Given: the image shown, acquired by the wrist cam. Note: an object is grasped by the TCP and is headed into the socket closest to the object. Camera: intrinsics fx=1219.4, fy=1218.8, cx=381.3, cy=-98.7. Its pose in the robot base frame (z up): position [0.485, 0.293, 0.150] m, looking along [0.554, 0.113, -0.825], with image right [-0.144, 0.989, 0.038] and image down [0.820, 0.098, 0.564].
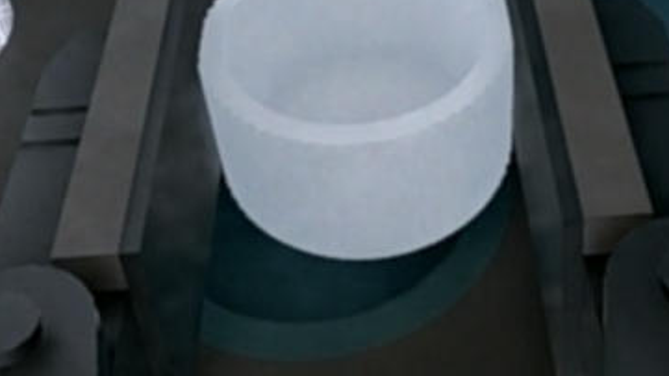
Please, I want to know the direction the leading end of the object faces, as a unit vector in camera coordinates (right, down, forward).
[0.07, 0.82, 0.57]

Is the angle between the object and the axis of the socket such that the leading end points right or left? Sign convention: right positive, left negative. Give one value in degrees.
0

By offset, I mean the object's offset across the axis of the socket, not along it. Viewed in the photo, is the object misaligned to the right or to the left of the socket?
Right

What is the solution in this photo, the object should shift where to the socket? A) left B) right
A

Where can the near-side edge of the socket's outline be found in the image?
[329, 320]

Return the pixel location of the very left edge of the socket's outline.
[156, 213]

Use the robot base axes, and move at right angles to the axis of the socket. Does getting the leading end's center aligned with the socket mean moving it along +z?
Yes

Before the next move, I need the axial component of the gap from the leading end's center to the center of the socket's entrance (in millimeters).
2.3

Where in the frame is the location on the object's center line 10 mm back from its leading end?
[360, 83]

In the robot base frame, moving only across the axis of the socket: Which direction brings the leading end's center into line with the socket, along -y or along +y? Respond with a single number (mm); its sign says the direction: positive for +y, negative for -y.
-5.8

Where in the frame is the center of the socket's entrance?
[314, 188]

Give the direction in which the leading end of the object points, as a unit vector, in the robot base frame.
[0.98, 0.21, -0.01]

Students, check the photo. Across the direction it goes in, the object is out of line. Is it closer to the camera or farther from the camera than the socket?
Farther

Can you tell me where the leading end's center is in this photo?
[368, 151]

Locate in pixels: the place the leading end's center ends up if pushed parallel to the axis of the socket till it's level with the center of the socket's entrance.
[369, 166]

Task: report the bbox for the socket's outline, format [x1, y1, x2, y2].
[157, 79, 472, 323]

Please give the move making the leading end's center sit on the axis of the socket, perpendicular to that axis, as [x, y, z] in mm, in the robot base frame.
[1.3, -5.8, 2.6]
